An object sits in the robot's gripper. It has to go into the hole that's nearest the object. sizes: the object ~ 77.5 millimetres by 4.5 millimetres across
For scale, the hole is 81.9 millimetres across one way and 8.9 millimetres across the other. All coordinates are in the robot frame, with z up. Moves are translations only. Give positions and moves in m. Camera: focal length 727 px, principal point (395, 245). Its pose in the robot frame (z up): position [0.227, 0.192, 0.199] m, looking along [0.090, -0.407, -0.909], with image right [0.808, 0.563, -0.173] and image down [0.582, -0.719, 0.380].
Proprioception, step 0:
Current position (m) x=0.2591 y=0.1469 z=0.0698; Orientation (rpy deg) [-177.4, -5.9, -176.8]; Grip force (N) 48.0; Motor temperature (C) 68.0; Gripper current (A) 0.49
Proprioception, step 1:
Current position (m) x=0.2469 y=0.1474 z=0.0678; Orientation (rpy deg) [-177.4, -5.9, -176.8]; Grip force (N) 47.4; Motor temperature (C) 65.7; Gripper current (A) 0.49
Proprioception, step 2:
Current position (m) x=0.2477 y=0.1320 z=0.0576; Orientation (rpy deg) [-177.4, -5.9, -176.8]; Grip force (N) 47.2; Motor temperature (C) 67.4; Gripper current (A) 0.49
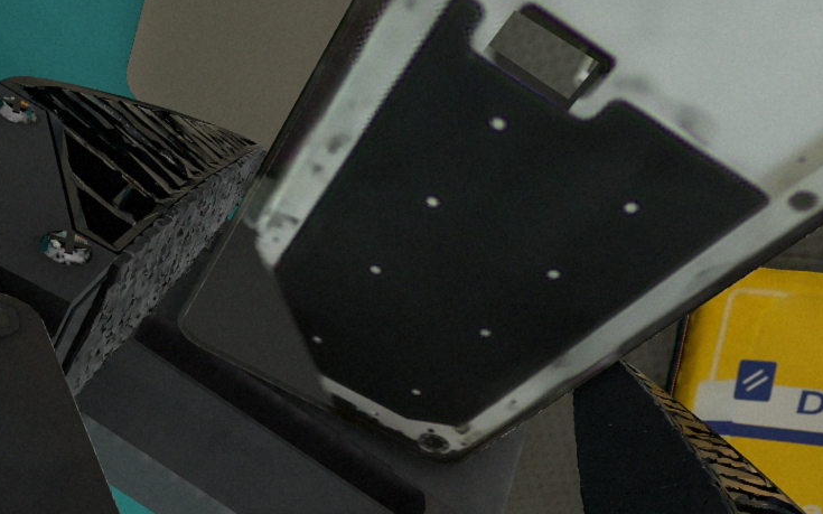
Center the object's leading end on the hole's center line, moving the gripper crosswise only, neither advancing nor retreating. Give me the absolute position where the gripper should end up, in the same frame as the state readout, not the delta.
x=0.2439 y=0.1291 z=0.0655
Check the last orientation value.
[-177.4, -5.9, -176.8]
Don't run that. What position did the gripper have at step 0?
x=0.2591 y=0.1469 z=0.0698
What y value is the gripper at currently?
0.1320 m
